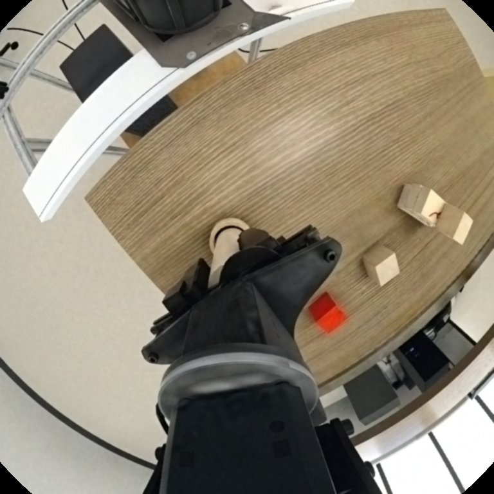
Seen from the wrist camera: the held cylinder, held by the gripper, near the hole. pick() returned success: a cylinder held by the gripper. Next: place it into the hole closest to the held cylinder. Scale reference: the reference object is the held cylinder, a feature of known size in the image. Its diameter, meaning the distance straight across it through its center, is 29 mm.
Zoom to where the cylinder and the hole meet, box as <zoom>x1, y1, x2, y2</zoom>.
<zoom>190, 190, 290, 290</zoom>
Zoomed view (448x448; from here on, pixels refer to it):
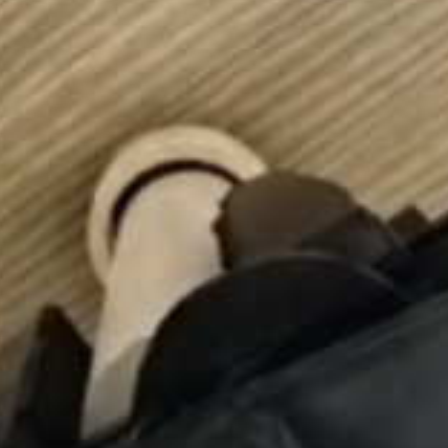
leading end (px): [190, 241]
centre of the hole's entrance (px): [186, 237]
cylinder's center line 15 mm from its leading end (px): [191, 261]
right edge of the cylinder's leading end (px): [261, 239]
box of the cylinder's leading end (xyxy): [118, 170, 261, 308]
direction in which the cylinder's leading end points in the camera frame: [-0.08, -0.27, 0.96]
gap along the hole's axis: 2 mm
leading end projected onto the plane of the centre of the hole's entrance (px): [189, 238]
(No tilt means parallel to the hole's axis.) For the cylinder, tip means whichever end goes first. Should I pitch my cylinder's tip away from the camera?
No.
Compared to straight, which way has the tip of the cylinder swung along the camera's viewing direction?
Away from the camera
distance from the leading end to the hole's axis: 1 mm
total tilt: 4°
